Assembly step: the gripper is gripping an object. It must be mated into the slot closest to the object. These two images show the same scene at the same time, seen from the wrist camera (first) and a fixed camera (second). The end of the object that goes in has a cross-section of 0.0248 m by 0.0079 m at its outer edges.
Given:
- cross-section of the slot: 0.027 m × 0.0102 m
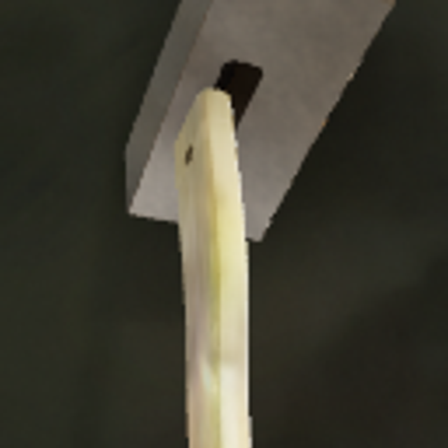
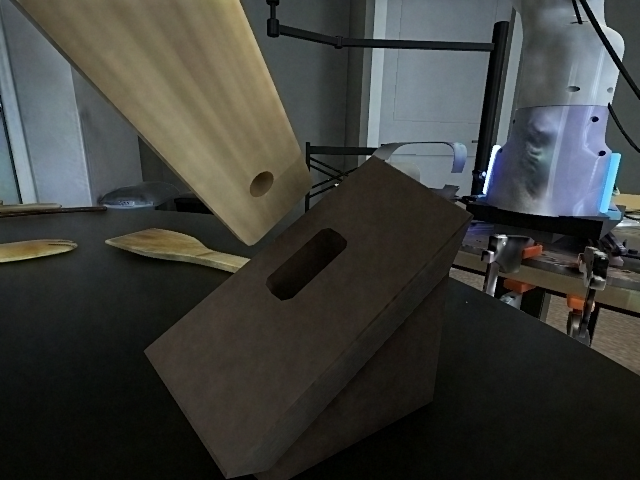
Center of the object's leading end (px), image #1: (201, 117)
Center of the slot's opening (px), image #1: (229, 100)
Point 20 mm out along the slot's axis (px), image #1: (235, 135)
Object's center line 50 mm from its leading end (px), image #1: (207, 247)
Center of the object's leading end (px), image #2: (278, 211)
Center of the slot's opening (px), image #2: (307, 262)
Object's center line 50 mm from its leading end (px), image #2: (155, 37)
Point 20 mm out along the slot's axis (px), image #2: (294, 224)
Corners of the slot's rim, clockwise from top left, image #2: (261, 283), (327, 224), (351, 242), (284, 306)
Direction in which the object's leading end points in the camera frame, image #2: [0.22, 0.39, 0.89]
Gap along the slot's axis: 1.64 cm
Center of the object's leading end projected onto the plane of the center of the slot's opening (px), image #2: (290, 243)
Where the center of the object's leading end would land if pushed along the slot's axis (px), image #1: (197, 88)

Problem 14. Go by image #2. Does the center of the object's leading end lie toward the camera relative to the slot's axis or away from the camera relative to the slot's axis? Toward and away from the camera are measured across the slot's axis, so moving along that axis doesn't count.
Away

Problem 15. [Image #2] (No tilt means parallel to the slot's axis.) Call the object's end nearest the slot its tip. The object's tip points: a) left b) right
b

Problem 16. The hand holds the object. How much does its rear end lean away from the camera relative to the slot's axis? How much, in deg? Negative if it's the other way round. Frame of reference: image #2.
-5.0

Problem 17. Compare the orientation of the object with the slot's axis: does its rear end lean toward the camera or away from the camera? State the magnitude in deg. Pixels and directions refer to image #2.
Toward, 5.0 degrees

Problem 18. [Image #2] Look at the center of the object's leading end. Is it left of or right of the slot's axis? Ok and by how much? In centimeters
Left, 0.26 cm

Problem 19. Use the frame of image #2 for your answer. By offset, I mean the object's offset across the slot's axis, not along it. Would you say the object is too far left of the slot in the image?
Yes

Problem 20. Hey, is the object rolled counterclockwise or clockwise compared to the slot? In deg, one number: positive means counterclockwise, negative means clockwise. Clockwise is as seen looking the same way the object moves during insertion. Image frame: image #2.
-0.4

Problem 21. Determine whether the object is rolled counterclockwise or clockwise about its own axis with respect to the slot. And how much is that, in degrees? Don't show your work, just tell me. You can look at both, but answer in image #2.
Clockwise, 0.4 degrees
